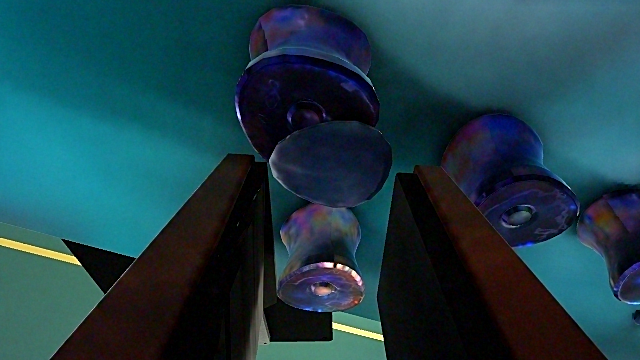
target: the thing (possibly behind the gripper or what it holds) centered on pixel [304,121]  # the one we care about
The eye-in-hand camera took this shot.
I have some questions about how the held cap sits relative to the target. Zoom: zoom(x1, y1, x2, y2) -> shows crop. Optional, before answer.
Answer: zoom(80, 0, 420, 340)
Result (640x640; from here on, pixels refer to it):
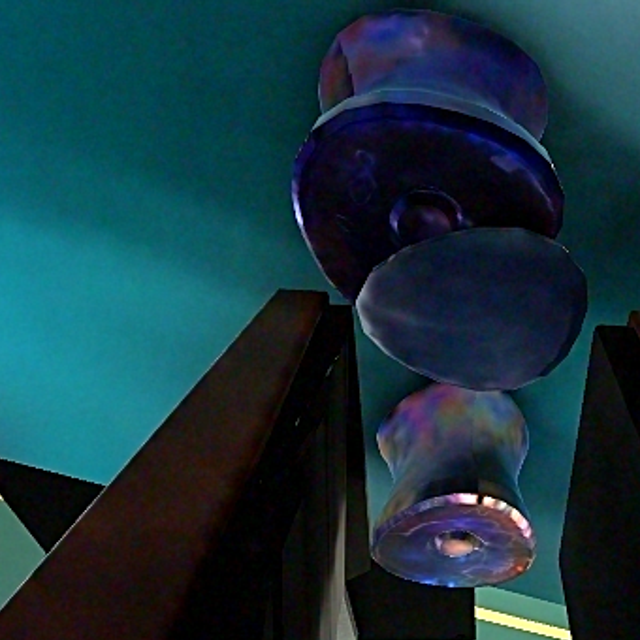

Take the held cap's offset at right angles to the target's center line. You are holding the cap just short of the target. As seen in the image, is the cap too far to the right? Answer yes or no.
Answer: Yes

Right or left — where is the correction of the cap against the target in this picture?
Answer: Left

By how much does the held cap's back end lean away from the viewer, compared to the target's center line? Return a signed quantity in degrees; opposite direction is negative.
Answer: 4.1

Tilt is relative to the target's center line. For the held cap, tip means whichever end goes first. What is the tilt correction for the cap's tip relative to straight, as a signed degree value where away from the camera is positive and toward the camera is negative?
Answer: +4.1°

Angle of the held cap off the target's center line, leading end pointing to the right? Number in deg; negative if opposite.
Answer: 1.3

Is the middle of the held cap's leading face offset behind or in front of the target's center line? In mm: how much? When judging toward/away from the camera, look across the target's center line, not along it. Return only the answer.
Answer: 6.2 mm behind

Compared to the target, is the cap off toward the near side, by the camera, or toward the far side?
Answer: Toward the far side, 6.2 mm.
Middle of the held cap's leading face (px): (476, 310)
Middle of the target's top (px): (423, 229)
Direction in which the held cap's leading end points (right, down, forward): [0.03, -0.74, 0.67]
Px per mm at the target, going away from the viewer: 9.6
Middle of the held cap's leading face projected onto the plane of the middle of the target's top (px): (476, 286)
